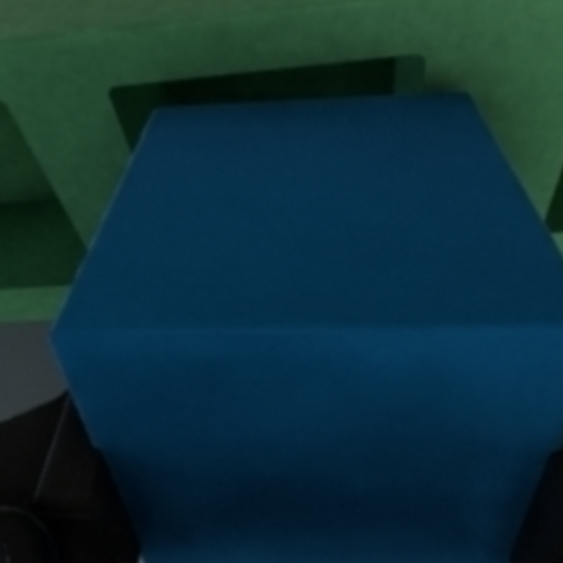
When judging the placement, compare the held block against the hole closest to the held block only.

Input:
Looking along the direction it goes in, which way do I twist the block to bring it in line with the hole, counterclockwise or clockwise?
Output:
Twist it 2.9° counterclockwise.
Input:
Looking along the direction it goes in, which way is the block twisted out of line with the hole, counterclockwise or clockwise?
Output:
It's twisted 2.9° clockwise out of line.
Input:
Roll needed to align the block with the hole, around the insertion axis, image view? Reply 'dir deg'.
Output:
ccw 2.9
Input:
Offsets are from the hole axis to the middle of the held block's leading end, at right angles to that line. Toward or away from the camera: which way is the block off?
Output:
Away from the camera
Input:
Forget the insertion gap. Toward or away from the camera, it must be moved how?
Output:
Toward the camera
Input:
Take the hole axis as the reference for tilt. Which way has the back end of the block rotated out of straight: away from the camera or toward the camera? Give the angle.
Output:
Toward the camera, 11.6°
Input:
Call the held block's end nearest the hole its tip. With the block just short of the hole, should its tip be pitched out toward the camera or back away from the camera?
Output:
Out toward the camera
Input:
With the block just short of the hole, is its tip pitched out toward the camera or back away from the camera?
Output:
Back away from the camera
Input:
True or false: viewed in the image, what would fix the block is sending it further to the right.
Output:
False
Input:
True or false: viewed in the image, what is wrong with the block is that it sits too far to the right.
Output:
True
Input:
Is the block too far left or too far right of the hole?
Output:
right
